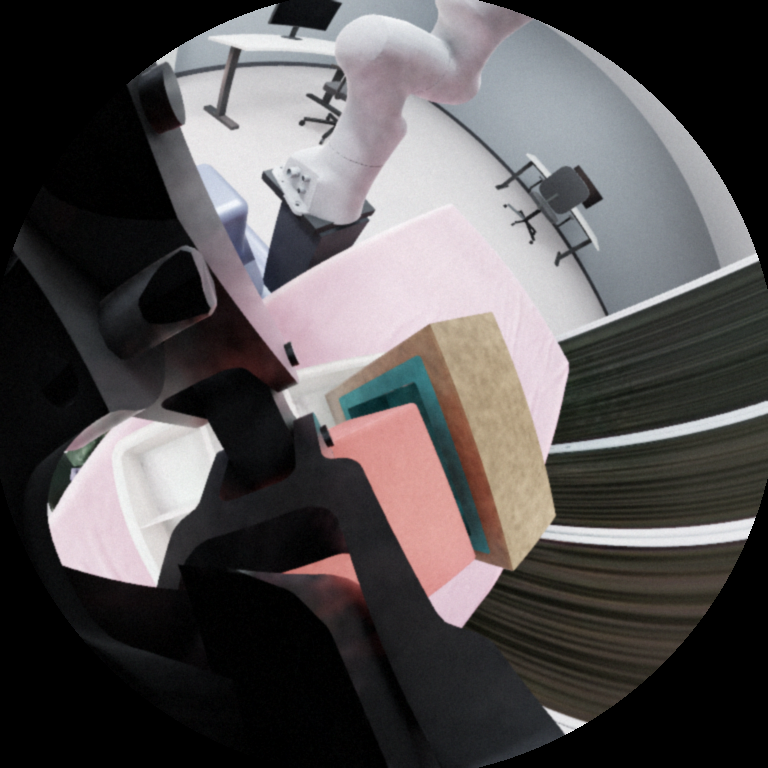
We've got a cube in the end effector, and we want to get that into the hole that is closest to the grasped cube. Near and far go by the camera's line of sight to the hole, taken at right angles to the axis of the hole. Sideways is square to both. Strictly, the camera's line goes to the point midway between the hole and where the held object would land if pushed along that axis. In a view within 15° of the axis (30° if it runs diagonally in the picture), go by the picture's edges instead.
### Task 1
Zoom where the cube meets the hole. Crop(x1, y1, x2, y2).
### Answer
crop(240, 320, 530, 610)
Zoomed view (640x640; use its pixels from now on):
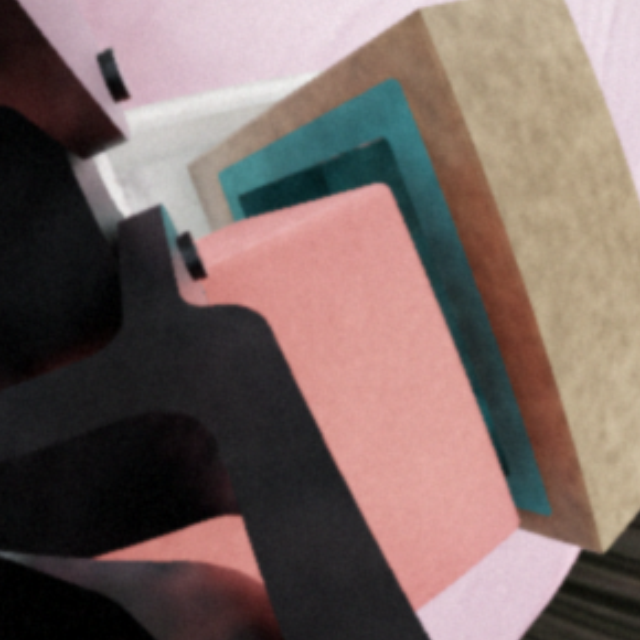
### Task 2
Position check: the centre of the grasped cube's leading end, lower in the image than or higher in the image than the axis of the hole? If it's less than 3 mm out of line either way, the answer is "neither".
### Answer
Lower
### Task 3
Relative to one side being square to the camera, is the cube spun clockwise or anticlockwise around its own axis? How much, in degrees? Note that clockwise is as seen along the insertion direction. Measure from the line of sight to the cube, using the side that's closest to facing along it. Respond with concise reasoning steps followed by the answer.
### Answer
Across its leading end, its midline runs from (300,203) to (419,478)
Square to the camera, that would run from (282,218) to (448,485)
So it's rolled about 20° clockwise
=> Clockwise, 20 degrees
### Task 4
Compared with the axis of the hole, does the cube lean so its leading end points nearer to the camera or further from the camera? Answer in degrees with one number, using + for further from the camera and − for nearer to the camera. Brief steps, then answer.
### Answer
If it were straight, the cube would be seen about 63° from end-on
It's seen about 67° from end-on
Its back end leans 67 - 63 = 4° further from the camera, so its leading end points nearer to the camera
=> -4
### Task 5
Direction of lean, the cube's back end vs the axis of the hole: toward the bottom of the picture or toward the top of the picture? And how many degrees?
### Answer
Down, 1 degree
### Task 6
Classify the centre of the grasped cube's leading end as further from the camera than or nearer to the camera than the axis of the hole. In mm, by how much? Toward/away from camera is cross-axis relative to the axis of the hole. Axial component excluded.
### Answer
Nearer, 7.8 mm
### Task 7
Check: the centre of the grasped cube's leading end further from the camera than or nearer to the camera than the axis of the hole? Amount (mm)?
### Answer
Nearer, 7.8 mm
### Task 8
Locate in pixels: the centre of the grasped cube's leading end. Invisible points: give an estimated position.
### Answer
(364,352)
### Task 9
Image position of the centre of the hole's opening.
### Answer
(351,318)
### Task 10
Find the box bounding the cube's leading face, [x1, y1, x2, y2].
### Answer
[246, 177, 526, 523]
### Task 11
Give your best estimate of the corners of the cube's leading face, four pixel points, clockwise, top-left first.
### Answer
(246,218), (391,177), (526,523), (347,444)
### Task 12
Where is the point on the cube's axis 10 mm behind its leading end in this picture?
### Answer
(325,375)
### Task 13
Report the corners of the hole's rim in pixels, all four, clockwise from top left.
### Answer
(236,196), (386,134), (512,478), (329,423)
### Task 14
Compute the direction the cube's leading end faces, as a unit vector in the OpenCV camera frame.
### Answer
[0.82, -0.33, 0.47]
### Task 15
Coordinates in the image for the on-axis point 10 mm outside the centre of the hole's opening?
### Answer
(316,338)
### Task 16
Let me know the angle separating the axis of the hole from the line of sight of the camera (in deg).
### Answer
63 degrees
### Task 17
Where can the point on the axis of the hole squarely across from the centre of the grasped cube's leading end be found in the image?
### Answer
(332,329)
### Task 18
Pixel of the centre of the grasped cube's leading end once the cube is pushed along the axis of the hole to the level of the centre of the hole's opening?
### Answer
(383,340)
